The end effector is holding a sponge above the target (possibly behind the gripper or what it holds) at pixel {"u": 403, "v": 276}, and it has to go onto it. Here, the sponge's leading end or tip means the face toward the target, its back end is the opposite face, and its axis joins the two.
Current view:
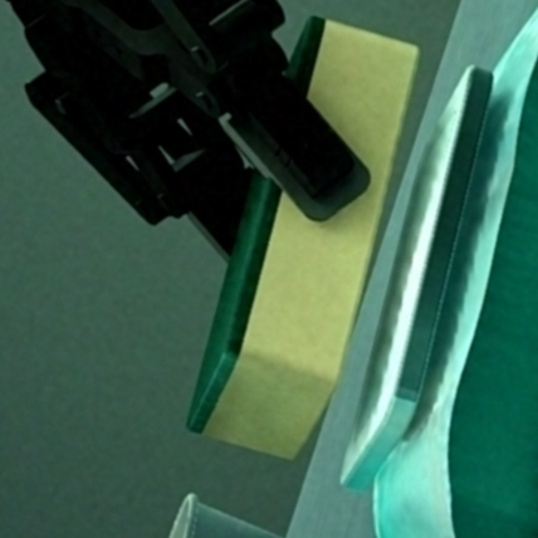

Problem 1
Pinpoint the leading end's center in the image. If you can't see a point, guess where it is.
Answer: [358, 254]
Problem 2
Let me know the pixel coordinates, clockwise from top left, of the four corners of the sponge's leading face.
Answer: [425, 38], [338, 388], [292, 468], [376, 133]
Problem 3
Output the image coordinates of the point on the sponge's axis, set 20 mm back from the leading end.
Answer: [288, 234]
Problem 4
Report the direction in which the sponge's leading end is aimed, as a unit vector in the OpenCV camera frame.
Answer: [0.95, 0.28, 0.11]
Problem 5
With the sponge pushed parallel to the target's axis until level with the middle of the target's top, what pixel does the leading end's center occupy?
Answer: [396, 265]
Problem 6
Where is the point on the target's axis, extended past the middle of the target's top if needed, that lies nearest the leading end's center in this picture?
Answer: [364, 264]
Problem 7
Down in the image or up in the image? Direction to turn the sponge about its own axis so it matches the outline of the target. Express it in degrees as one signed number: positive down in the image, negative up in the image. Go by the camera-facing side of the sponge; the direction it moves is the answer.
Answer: 2
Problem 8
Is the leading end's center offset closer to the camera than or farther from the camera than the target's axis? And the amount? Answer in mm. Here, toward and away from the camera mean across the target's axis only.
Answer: Unclear from this view: probably between 16.0 mm farther and 29.0 mm farther. A closer look or another angle would help.
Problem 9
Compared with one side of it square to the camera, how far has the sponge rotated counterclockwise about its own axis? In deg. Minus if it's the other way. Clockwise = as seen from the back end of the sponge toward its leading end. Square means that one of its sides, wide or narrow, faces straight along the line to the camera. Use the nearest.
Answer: 24
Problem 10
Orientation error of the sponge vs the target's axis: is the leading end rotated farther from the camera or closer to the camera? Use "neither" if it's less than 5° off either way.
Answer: neither
